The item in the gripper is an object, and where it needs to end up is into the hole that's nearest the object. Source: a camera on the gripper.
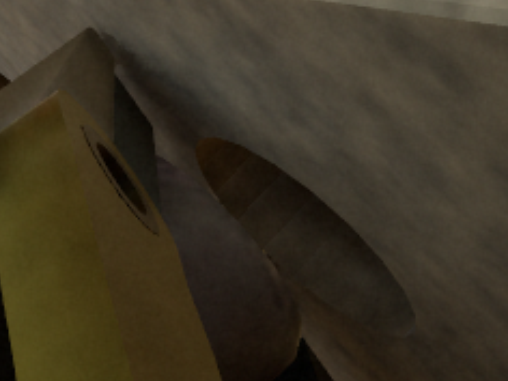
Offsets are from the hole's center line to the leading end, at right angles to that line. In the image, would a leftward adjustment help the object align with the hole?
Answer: No
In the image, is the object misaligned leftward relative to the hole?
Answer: Yes
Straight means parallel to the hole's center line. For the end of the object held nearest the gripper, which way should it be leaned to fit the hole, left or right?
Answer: right
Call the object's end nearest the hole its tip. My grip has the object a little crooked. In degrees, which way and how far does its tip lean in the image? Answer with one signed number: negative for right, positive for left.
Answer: -4°
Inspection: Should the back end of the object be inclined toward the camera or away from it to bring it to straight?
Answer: The back end should be inclined 3° away from the camera.
